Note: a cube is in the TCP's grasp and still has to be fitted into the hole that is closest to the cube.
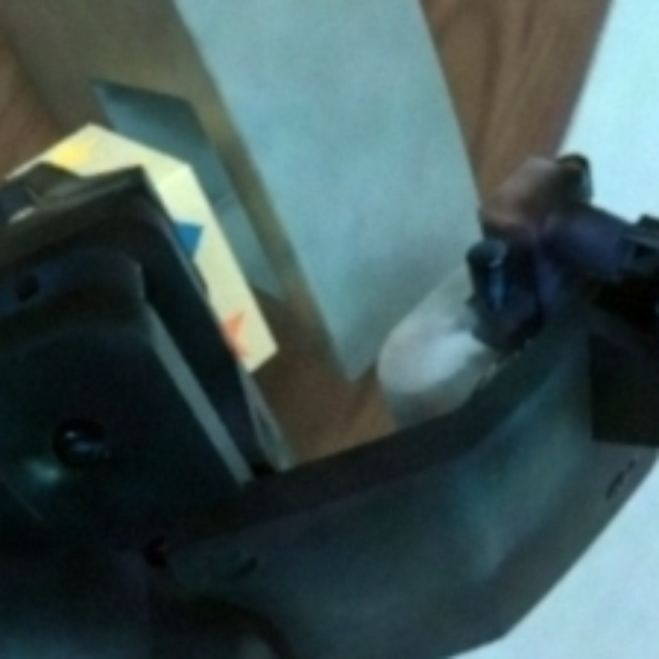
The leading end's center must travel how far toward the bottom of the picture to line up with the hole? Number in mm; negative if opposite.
-8.7
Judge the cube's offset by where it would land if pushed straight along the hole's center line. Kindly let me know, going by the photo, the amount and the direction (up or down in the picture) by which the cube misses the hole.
Down, 8.7 mm
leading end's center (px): (181, 230)
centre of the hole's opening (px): (180, 182)
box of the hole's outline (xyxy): [86, 76, 287, 304]
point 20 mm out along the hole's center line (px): (109, 234)
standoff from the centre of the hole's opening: 5.5 mm
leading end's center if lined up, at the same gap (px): (161, 196)
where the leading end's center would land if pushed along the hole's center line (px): (200, 216)
